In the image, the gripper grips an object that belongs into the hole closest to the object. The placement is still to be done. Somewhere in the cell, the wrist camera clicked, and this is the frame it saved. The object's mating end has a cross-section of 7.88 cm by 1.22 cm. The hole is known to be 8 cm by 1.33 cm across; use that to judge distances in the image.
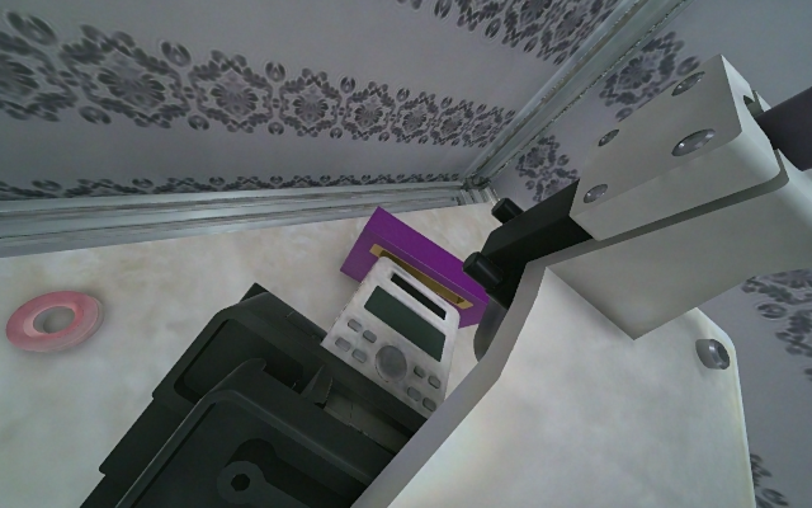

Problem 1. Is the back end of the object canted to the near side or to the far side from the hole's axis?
near side

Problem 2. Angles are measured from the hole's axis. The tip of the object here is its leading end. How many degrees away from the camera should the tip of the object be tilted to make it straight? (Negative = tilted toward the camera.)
-20.3°

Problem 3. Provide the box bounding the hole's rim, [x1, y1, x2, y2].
[377, 249, 465, 304]

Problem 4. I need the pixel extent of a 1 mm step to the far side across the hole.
0.6

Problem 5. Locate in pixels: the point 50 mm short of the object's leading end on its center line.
x=398, y=336

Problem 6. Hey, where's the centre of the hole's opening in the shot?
x=422, y=278

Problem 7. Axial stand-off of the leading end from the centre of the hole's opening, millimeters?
8 mm

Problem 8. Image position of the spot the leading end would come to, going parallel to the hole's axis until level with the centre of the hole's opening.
x=422, y=278

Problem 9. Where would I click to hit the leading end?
x=418, y=287
